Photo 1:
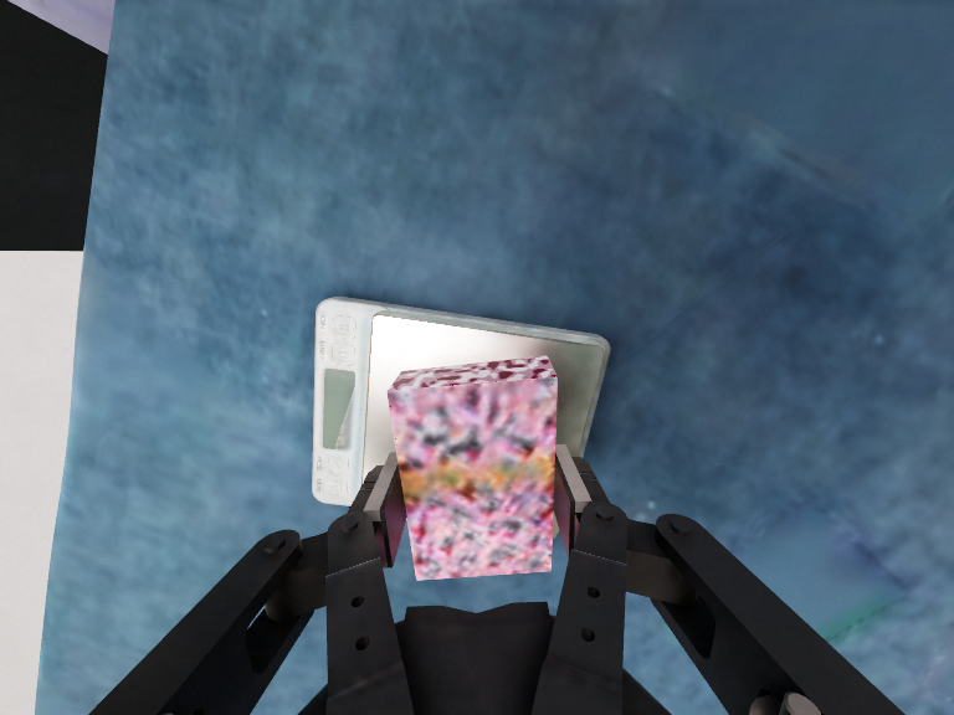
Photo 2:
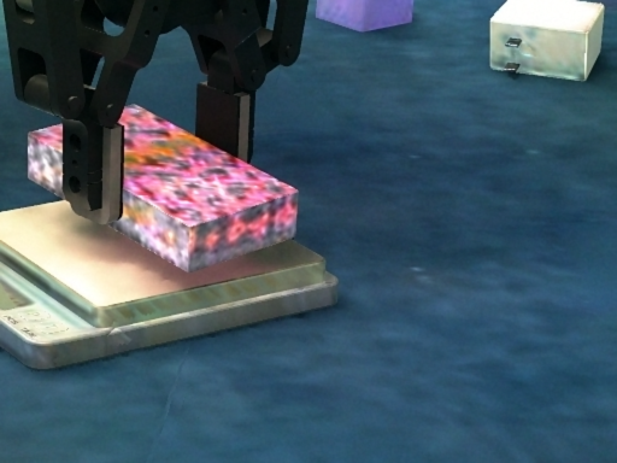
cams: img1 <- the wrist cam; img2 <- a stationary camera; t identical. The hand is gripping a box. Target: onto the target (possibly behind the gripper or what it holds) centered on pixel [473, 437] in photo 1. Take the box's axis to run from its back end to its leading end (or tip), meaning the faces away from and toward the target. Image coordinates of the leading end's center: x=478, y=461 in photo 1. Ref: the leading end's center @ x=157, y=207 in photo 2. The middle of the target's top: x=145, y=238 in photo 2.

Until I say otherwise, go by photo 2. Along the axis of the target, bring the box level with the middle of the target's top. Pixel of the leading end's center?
x=156, y=239
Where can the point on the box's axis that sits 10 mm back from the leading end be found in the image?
x=160, y=183
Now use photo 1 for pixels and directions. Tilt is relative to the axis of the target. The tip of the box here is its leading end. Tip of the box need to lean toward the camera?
No
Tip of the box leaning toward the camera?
Yes
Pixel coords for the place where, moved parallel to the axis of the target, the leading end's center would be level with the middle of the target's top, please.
x=478, y=445
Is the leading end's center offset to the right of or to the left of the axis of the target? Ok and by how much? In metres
0.0025 m right
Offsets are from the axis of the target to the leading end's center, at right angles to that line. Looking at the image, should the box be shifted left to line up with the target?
Yes
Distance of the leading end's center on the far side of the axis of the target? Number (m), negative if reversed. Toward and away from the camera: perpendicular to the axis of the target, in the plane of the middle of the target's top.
0.0039
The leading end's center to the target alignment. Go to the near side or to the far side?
Near side
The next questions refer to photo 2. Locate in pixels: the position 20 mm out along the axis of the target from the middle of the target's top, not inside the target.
x=146, y=188
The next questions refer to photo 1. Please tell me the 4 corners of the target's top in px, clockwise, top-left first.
x=370, y=310, x=608, y=345, x=558, y=541, x=357, y=515
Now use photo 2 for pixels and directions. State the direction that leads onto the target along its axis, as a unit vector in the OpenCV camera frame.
[-0.05, 0.93, 0.36]
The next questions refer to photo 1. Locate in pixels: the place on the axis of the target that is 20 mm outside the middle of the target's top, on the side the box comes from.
x=472, y=461
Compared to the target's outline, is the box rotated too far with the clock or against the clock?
against
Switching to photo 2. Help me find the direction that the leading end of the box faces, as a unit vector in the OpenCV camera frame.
[-0.14, 0.90, 0.42]
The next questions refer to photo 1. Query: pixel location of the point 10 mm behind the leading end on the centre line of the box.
x=478, y=477
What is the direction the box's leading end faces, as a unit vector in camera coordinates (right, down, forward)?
[-0.01, -0.38, 0.92]
